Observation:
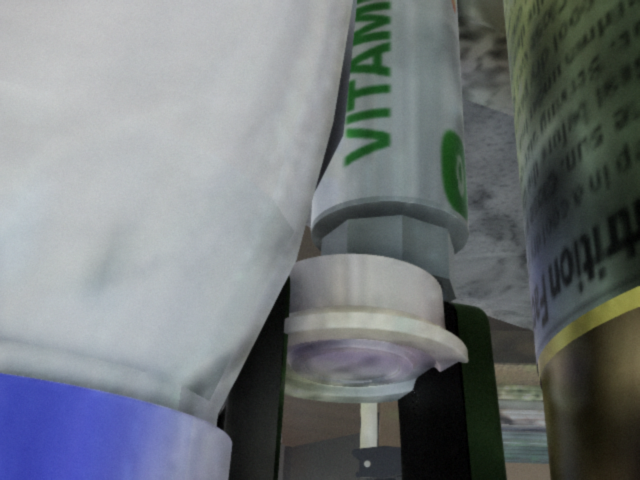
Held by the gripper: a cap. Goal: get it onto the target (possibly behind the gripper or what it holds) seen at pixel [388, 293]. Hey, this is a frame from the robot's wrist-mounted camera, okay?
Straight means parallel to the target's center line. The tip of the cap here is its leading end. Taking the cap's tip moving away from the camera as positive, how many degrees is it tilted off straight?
4.5°
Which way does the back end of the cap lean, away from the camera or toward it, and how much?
Toward the camera, 4.5 degrees.
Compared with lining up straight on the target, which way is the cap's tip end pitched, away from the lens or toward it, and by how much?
Away from the lens, 4.5°
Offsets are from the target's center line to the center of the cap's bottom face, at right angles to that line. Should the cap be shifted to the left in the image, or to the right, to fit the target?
It should be shifted to the right.
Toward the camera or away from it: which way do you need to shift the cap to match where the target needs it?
Away
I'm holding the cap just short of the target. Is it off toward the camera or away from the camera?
It's off toward the camera.
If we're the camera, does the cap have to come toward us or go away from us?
away from us
